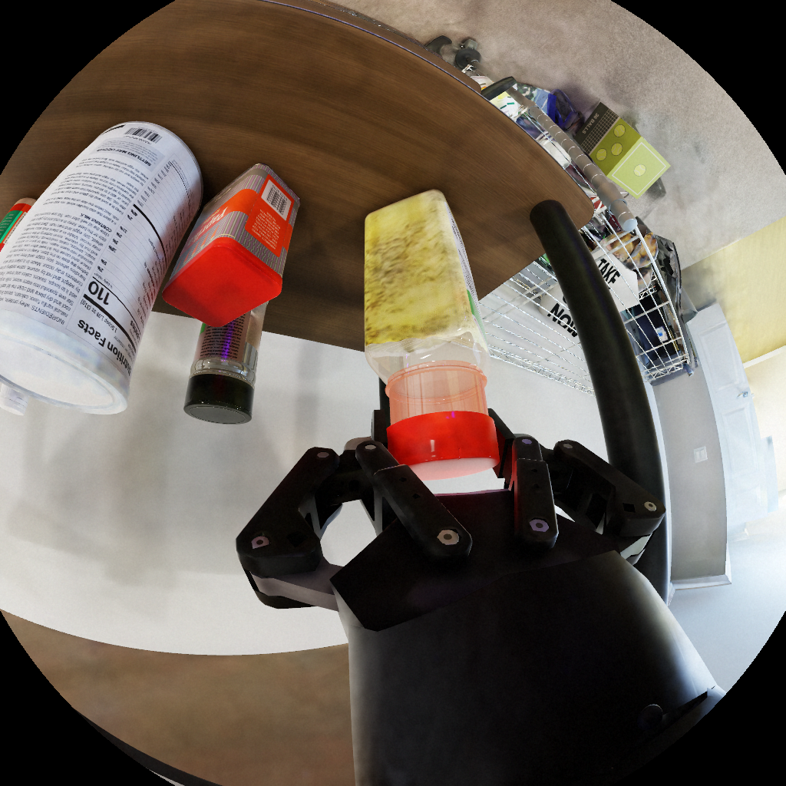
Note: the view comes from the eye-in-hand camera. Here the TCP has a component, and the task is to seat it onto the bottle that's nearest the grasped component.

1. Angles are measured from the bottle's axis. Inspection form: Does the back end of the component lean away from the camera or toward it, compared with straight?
The back end leans 5° toward the camera.
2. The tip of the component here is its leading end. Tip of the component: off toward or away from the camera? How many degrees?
Away, 5°
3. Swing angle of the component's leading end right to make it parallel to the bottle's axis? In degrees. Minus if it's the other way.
+1
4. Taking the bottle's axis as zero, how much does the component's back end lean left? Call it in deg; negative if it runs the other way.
-1
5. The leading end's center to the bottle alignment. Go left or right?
Right
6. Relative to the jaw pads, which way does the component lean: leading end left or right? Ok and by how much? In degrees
Left, 2°
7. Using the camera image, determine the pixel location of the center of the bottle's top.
(436, 390)
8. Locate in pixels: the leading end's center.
(438, 431)
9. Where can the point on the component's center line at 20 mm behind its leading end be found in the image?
(443, 471)
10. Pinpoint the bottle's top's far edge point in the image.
(438, 405)
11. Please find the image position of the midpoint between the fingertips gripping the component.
(432, 423)
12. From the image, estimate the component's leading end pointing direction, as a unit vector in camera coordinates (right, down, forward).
[-0.06, -0.90, 0.42]
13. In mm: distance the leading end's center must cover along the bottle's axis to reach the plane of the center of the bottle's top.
21.0 mm
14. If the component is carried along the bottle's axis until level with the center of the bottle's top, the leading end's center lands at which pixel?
(435, 391)
